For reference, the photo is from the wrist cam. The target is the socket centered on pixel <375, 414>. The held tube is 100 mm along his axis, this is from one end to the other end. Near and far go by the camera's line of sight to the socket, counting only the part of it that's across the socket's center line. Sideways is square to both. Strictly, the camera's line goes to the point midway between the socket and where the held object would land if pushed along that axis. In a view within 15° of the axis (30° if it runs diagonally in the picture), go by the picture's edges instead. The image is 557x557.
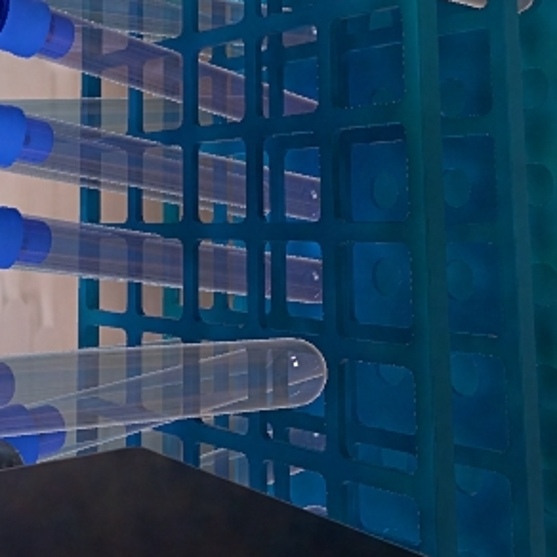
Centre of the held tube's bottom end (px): [319, 369]
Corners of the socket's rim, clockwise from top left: [336, 357], [413, 368], [417, 477], [338, 458]
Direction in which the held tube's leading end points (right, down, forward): [0.85, 0.09, 0.51]
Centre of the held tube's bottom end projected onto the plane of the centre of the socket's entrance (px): [364, 363]
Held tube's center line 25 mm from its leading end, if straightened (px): [217, 384]
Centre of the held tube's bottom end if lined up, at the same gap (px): [329, 423]
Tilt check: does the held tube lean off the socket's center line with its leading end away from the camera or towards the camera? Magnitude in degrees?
8° towards
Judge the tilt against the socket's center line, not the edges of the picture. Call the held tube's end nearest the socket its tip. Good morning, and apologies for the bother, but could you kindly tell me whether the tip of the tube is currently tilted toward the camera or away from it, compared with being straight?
Toward
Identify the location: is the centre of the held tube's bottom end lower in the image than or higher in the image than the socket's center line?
Higher
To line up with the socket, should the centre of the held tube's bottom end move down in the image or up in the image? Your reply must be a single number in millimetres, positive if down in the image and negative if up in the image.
9.4
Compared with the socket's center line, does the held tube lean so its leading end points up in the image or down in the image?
Down
